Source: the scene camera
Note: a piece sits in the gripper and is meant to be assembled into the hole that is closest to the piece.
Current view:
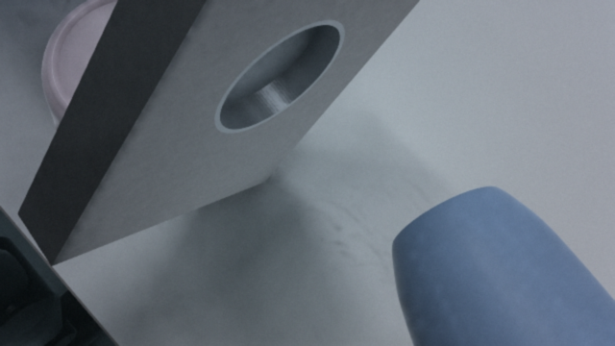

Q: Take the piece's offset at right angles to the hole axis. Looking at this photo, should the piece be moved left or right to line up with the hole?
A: It should be moved left.
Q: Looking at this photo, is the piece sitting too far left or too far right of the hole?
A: It's sitting too far right.
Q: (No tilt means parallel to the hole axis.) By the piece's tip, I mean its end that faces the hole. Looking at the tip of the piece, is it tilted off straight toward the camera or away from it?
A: Away
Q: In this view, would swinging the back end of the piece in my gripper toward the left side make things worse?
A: Yes
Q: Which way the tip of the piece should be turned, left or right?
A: It should be turned to the left.
